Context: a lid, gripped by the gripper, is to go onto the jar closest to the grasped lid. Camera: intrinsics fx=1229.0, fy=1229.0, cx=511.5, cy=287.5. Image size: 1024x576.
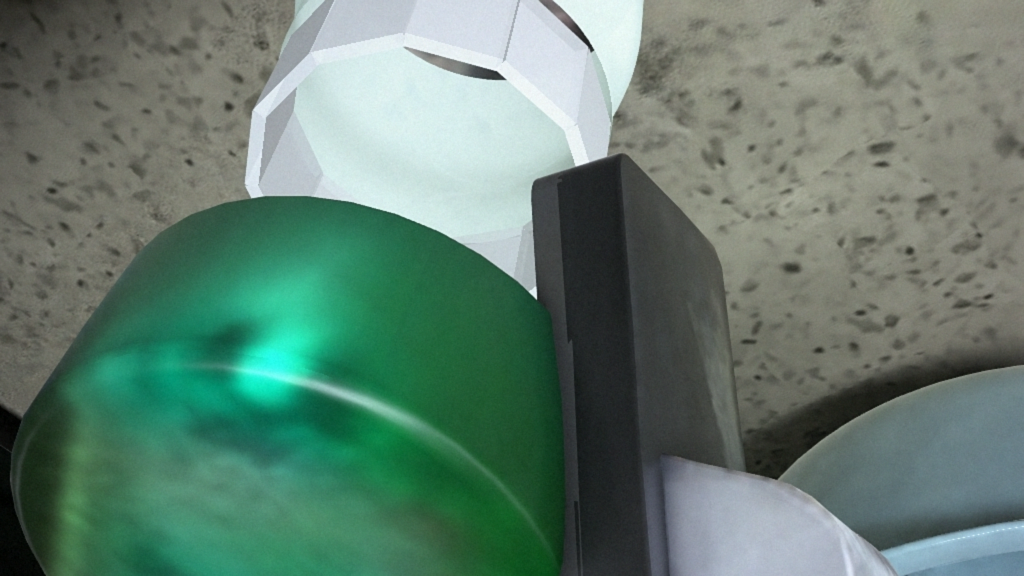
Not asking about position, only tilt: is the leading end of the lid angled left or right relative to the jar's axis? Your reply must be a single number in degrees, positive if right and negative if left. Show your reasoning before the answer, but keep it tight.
Leading end at [356, 410]
10 mm back along its center line: [314, 502]
If it were straight, that would be at [326, 509]
The difference has a component of 13.7 px left
At about 13.53 px/mm, that's 13.7 / 13.53 = 1.0 mm
Its rear end leans asin(1.0 / 10) = 6° that way, so its leading end points right
So: 6
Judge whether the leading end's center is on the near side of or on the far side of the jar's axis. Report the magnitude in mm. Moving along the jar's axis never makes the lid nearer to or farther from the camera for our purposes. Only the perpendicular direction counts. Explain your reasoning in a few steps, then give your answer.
Leading end at [356, 410], jar at [420, 194]
Gap along the axis ≈ 31.3 mm
Pushed straight on, it lands at [425, 180]
Its miss has a component of 14.6 px to the near side
Scale that way ≈ 7.86 px/mm
Offset = 14.6 / 7.86 = 1.9 mm
So: 1.9 mm to the near side
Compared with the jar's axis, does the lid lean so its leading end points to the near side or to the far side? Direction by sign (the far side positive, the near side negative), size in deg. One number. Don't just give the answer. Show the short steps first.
If it were straight, the lid would be seen about 49° from end-on
It's seen about 48° from end-on
Its rear end leans 49 - 48 = 1° to the near side, so its leading end points to the far side
So: 1
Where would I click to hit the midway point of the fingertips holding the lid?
[408, 274]
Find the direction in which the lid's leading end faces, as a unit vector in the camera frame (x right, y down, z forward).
[0.21, -0.60, 0.77]
